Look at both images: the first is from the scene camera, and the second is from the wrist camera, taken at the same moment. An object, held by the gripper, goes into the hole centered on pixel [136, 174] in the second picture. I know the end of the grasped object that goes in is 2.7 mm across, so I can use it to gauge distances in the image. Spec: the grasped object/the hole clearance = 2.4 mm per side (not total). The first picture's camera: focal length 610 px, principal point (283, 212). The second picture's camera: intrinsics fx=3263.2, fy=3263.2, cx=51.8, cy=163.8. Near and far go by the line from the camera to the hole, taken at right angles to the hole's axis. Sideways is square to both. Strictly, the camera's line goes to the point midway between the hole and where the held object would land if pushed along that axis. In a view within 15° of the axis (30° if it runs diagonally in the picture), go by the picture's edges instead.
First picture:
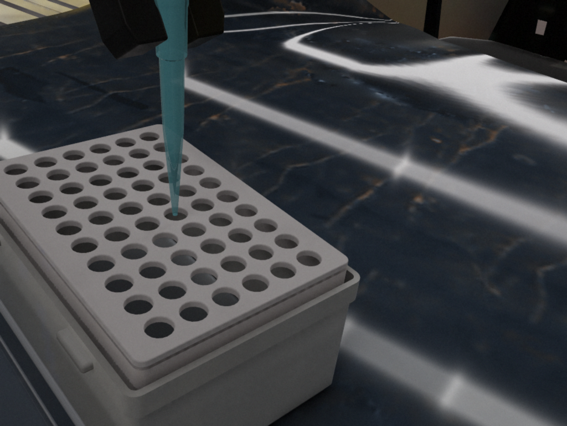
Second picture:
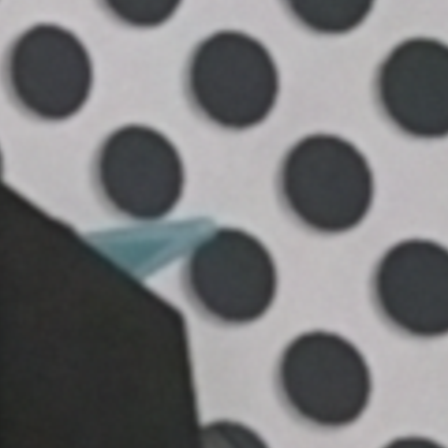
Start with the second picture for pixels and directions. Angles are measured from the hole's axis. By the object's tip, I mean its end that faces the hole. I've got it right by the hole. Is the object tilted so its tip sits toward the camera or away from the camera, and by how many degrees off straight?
Tip away from the camera, 1.8°
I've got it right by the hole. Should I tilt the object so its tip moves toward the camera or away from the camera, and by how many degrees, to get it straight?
Tip toward the camera, 1.8°
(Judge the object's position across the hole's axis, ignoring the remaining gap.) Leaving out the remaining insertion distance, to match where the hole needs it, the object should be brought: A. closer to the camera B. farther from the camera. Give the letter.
B
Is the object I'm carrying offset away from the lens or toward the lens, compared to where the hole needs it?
It's offset toward the lens.
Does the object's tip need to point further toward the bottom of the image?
No
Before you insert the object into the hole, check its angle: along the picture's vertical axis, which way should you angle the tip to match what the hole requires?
Up
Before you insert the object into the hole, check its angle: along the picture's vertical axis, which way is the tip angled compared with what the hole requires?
Down
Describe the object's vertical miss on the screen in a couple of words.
Too far down
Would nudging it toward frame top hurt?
No
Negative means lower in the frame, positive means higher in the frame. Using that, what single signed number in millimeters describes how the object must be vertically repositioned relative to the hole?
+5.8 mm
